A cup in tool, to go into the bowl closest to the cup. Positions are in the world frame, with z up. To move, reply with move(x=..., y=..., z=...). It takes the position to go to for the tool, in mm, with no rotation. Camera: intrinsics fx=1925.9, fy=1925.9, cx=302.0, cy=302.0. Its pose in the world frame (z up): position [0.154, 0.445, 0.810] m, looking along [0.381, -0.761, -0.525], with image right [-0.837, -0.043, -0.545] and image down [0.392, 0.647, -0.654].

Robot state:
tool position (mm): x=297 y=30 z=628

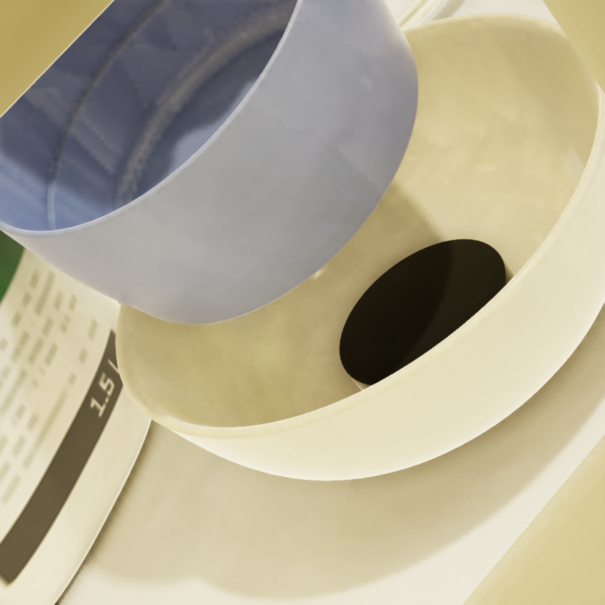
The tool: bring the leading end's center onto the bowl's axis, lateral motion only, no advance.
move(x=281, y=44, z=628)
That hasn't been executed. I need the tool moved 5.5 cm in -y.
move(x=297, y=-25, z=628)
